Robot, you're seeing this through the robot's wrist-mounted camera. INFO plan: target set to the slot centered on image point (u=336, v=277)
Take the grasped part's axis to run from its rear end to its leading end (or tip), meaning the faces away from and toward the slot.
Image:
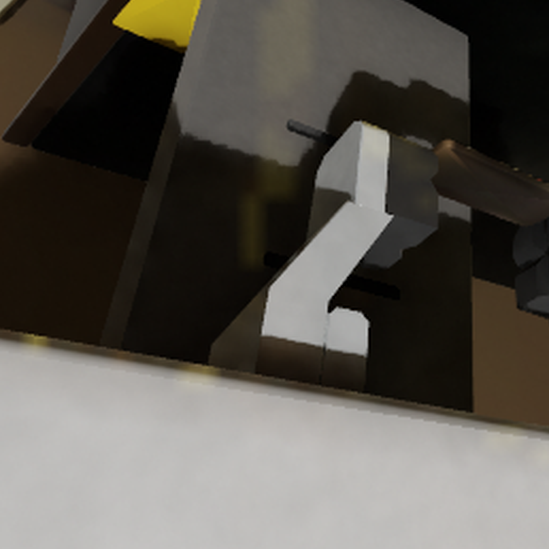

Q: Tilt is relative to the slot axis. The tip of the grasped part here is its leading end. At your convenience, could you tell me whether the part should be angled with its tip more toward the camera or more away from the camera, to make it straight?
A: Toward

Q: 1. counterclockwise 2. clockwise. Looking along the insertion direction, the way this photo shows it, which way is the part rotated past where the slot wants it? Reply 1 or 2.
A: 2

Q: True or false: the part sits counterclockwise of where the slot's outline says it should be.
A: False.

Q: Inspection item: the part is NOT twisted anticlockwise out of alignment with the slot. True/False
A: True

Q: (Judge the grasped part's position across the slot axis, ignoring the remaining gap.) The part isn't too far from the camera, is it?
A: Yes, it is.

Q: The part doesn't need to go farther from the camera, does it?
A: No, it doesn't.

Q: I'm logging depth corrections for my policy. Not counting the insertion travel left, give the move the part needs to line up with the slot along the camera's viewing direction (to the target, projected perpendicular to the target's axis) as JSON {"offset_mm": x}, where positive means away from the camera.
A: {"offset_mm": -13}
